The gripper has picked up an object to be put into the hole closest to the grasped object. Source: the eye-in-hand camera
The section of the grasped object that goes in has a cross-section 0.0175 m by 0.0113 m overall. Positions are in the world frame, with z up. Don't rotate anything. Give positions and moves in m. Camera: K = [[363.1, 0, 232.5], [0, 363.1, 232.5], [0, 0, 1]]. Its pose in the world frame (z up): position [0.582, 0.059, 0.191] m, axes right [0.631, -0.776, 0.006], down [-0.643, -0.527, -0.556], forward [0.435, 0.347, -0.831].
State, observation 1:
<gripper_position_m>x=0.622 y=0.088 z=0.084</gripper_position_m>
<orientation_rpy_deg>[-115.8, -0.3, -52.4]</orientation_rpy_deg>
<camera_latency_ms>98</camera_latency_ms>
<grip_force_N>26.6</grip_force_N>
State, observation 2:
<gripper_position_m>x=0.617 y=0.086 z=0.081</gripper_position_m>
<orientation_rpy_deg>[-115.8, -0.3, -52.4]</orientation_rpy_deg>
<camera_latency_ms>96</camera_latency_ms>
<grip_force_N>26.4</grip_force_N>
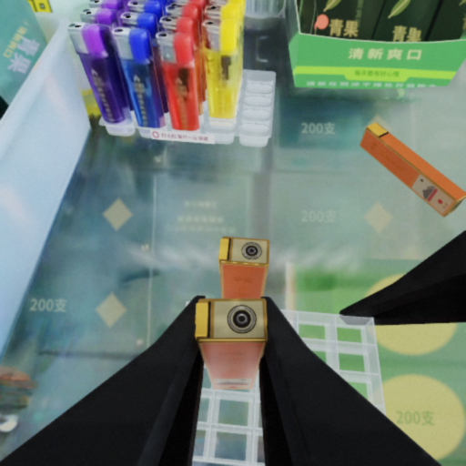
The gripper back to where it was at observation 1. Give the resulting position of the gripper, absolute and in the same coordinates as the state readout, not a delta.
x=0.622 y=0.088 z=0.084
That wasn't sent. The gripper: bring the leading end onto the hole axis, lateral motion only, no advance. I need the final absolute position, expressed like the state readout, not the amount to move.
x=0.620 y=0.086 z=0.081
